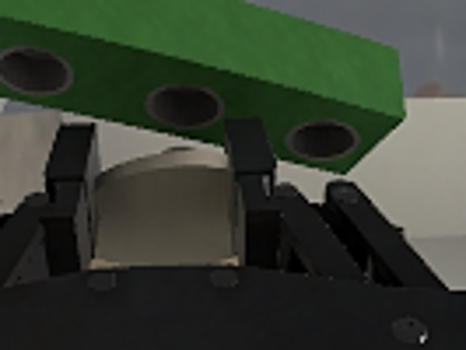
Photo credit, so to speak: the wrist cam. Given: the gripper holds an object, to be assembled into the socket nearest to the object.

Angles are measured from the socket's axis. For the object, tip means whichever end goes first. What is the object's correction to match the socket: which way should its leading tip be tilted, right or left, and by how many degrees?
Right, 6 degrees
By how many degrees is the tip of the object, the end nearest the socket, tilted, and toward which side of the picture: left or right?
6° to the left
